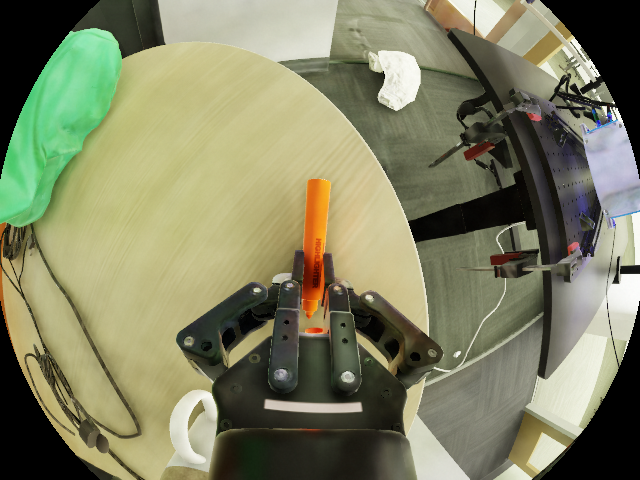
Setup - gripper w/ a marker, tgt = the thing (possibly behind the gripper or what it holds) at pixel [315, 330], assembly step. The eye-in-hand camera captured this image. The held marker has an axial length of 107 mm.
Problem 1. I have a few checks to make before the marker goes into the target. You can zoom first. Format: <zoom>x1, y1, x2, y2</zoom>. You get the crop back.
<zoom>250, 260, 350, 360</zoom>
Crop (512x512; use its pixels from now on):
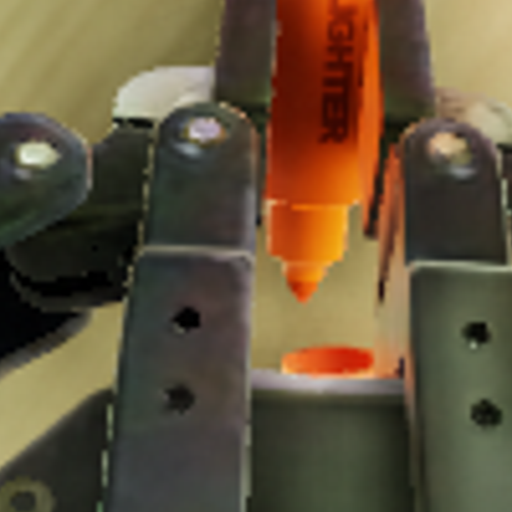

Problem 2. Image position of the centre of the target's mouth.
[333, 360]

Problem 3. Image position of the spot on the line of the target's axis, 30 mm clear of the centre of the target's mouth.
[330, 171]

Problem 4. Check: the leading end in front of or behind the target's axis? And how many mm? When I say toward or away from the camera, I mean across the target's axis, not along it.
Unclear from this view: somewhere between 3.0 mm in front and 8.0 mm behind. A closer look or another angle would help.

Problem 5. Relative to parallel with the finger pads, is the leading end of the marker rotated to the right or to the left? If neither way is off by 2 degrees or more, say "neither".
neither

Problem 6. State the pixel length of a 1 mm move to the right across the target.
6.5

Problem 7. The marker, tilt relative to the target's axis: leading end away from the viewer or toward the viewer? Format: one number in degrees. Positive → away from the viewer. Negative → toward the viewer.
5

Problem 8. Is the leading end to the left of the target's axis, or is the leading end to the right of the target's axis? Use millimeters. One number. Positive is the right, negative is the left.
-4.8

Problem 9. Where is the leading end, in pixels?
[301, 305]

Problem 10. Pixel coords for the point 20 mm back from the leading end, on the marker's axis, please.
[309, 181]

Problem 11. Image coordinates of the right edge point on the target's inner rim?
[373, 359]

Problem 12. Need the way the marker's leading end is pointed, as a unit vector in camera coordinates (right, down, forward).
[-0.07, 1.00, 0.01]

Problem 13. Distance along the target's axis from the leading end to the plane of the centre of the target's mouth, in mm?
9.0 mm

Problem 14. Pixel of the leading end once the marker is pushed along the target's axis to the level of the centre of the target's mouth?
[302, 361]
